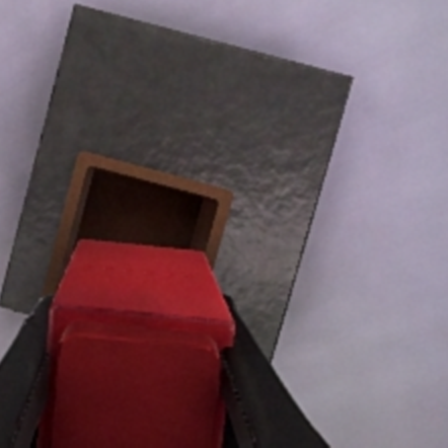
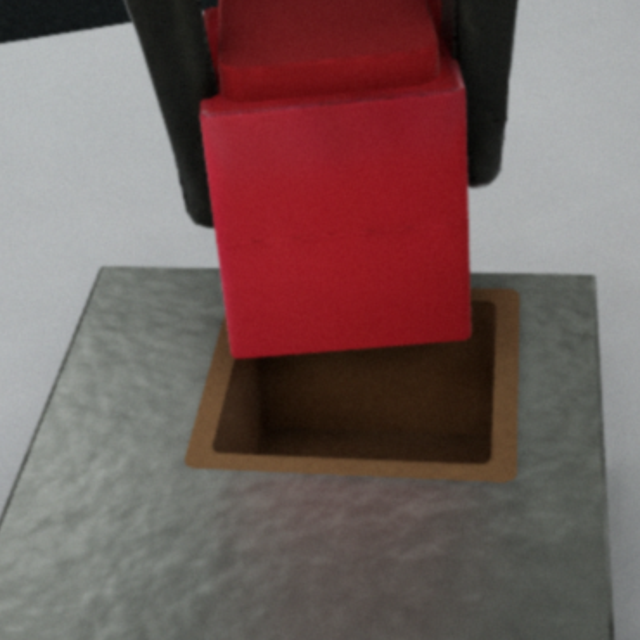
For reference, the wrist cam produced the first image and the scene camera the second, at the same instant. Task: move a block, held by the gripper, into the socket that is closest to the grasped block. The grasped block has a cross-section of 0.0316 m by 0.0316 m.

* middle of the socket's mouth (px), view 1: [136, 247]
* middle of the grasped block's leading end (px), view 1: [135, 307]
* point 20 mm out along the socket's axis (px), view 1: [134, 276]
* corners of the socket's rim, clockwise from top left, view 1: [87, 164], [219, 199], [184, 328], [54, 293]
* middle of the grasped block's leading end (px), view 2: [343, 282]
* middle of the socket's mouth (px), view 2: [360, 373]
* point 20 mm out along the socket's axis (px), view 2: [354, 248]
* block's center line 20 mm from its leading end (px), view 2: [334, 157]
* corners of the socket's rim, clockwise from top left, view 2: [250, 296], [496, 301], [490, 464], [210, 452]
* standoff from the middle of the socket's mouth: 0.60 cm
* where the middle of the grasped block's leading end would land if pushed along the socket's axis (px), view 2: [345, 317]
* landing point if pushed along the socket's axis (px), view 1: [136, 297]
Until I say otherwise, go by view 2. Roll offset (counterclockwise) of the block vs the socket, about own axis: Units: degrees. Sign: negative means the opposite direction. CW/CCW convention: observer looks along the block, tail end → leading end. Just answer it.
9
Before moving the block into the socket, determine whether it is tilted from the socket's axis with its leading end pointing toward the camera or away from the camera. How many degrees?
0 degrees
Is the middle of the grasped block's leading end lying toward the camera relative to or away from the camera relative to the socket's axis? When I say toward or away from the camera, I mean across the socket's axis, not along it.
away
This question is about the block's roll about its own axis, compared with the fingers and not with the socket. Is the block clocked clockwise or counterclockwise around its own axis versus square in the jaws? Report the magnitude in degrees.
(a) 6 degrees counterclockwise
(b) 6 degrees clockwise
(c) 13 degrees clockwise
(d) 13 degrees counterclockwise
b
